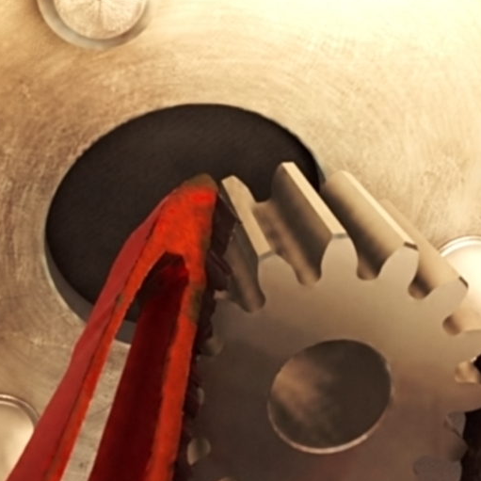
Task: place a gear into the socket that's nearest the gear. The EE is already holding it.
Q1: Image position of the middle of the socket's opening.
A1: [192, 238]
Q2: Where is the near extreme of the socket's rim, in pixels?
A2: [147, 113]
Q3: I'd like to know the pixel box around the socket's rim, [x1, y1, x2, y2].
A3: [43, 104, 332, 352]
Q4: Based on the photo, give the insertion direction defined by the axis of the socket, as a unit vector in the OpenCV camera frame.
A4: [-0.18, -0.45, 0.88]
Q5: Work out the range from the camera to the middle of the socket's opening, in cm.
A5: 14.6 cm
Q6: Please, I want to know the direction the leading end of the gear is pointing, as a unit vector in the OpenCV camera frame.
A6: [-0.17, -0.30, 0.94]
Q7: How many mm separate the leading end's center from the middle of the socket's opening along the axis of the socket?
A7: 23.1 mm
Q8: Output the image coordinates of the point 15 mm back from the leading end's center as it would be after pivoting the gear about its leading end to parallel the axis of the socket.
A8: [309, 365]
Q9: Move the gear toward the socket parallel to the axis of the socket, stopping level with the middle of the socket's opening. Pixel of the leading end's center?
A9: [248, 215]
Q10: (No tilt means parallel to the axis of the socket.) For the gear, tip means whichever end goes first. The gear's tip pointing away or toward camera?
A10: away
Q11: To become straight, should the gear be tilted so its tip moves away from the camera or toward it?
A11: It should be tilted so its tip moves toward the camera.
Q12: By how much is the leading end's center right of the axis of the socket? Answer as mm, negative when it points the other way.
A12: +10.5
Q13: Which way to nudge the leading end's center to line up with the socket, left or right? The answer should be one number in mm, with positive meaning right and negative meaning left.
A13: -10.5
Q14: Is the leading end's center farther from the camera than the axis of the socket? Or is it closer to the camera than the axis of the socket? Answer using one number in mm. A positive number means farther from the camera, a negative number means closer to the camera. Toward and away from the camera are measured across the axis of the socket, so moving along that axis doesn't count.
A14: -0.8
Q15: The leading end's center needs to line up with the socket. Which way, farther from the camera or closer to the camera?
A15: Farther
